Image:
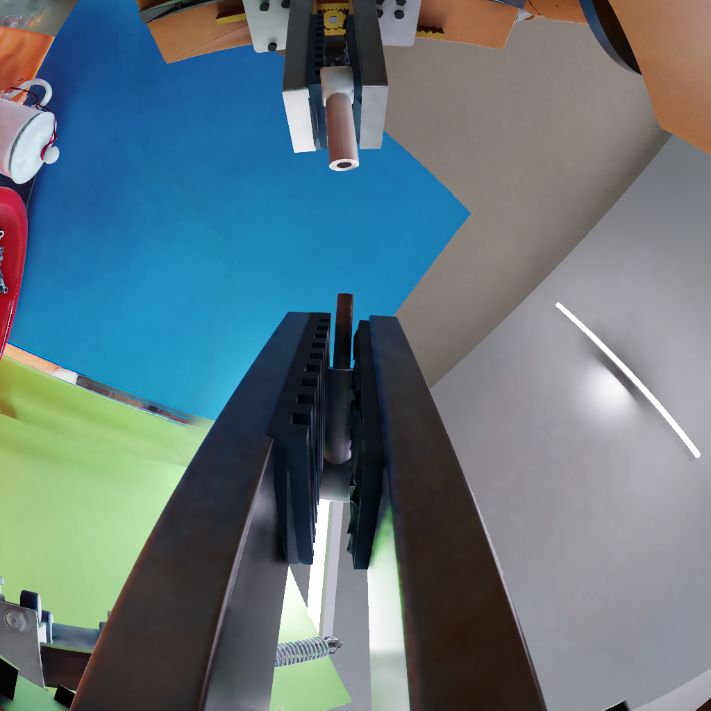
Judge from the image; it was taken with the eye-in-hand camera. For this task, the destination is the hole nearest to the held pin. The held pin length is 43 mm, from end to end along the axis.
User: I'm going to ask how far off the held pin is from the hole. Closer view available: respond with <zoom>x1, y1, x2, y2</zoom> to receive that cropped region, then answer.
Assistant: <zoom>150, 80, 530, 460</zoom>
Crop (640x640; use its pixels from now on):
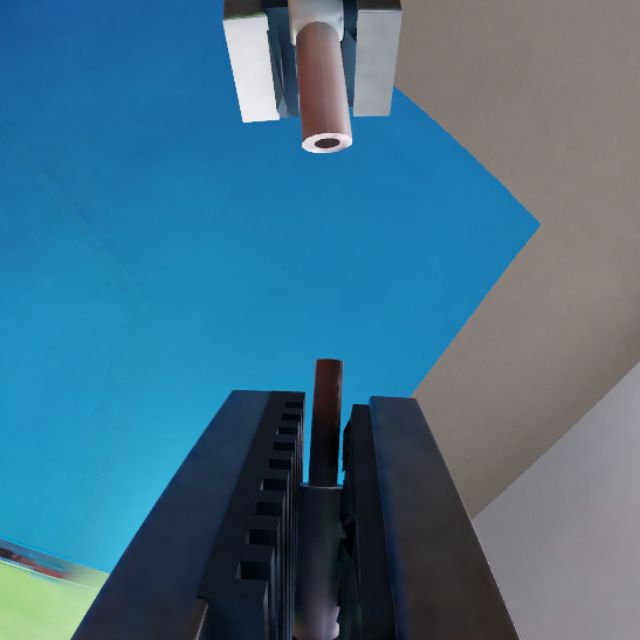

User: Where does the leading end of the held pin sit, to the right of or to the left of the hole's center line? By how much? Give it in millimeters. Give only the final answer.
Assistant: 0.8 mm left

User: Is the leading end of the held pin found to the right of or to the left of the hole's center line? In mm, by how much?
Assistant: 0.8 mm left

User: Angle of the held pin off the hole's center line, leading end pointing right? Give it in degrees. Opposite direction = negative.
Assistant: 5.8

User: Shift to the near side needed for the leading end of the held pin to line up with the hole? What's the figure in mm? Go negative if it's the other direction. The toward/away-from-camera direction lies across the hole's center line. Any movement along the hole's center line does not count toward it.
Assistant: -2.2

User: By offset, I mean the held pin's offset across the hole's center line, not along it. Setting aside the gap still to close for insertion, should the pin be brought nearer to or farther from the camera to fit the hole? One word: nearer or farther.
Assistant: farther

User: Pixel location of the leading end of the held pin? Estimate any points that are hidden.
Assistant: (329, 358)

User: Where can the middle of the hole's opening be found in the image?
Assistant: (327, 142)

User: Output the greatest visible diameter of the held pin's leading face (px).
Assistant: 28

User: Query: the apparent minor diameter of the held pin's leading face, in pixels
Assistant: 3

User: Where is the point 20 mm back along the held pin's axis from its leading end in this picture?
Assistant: (320, 529)

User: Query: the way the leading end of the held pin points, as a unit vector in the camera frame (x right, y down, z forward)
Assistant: [0.06, -1.00, -0.07]

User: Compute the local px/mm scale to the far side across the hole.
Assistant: 3.4

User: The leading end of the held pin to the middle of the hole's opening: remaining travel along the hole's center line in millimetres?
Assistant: 28.6 mm

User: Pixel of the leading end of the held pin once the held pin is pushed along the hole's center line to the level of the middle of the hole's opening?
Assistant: (320, 135)
